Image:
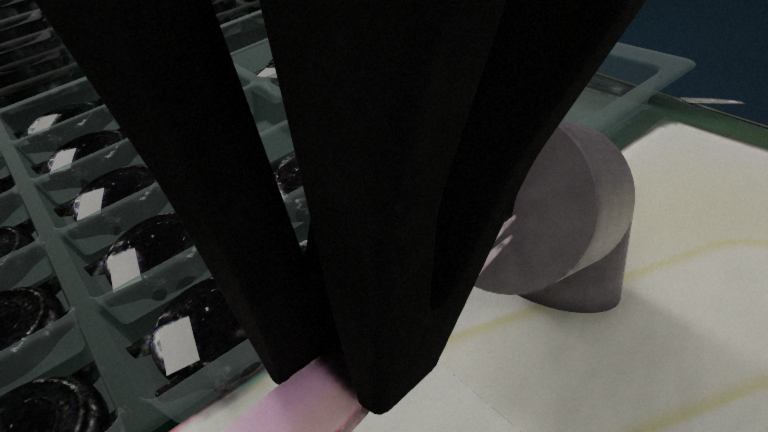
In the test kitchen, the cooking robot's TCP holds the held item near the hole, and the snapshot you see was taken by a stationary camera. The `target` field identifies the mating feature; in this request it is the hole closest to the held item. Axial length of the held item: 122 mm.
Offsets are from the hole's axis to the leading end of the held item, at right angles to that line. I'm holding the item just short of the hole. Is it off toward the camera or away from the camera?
It's off toward the camera.
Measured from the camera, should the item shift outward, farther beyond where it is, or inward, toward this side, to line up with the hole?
Outward
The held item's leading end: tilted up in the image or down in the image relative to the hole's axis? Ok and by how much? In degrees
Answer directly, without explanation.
13° up
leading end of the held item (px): [513, 226]
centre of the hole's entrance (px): [500, 202]
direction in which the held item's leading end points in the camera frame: [0.52, -0.29, 0.80]
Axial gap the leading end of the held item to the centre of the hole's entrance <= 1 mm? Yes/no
yes
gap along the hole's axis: 0.9 mm
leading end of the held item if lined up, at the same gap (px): [499, 202]
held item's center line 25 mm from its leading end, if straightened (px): [465, 236]
